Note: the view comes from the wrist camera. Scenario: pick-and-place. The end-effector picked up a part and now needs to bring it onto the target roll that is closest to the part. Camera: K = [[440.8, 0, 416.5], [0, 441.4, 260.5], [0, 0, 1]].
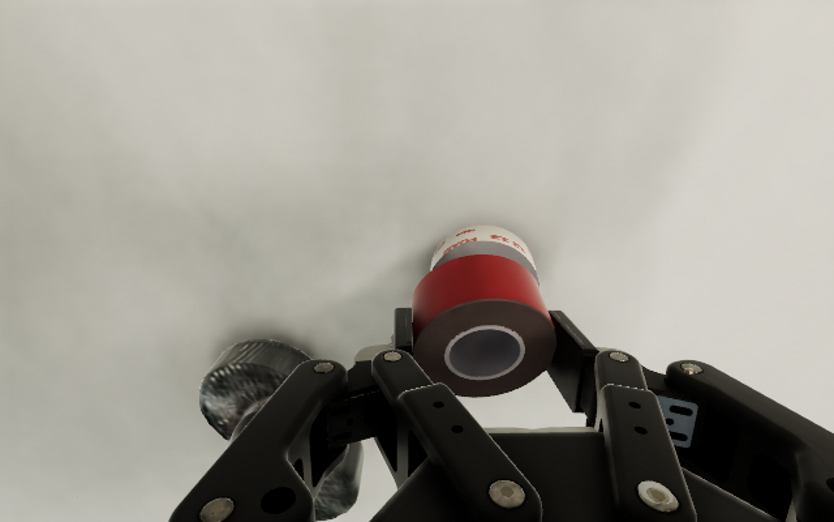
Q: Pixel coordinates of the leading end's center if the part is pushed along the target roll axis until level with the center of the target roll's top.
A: [475, 298]
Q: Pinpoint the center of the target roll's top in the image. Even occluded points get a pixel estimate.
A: [482, 290]
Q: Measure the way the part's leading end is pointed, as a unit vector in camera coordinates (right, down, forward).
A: [-0.04, -0.60, 0.80]
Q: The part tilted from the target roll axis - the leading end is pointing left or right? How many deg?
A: left, 7.3°
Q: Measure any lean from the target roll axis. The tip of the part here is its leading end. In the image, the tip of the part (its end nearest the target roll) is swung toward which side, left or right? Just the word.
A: left
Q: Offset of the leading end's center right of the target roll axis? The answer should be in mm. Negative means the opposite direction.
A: -3.1
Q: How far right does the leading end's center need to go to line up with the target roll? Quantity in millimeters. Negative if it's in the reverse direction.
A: +3.1
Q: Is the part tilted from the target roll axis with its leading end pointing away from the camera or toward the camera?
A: toward
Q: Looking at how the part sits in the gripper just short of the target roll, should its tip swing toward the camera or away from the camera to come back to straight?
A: Its tip should swing 10.3° away from the camera.
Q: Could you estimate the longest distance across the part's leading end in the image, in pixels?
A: 130 px
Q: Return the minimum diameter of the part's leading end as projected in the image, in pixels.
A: 94 px
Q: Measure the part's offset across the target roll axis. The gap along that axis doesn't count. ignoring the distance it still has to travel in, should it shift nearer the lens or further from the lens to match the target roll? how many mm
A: nearer the lens, 3.5 mm
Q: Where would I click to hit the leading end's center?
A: [475, 306]
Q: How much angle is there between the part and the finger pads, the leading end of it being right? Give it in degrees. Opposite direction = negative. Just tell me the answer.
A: -0.6
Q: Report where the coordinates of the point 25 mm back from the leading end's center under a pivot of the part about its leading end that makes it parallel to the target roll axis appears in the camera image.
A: [476, 344]
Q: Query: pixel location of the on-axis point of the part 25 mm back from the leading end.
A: [485, 353]
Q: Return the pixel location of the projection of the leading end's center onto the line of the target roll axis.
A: [482, 298]
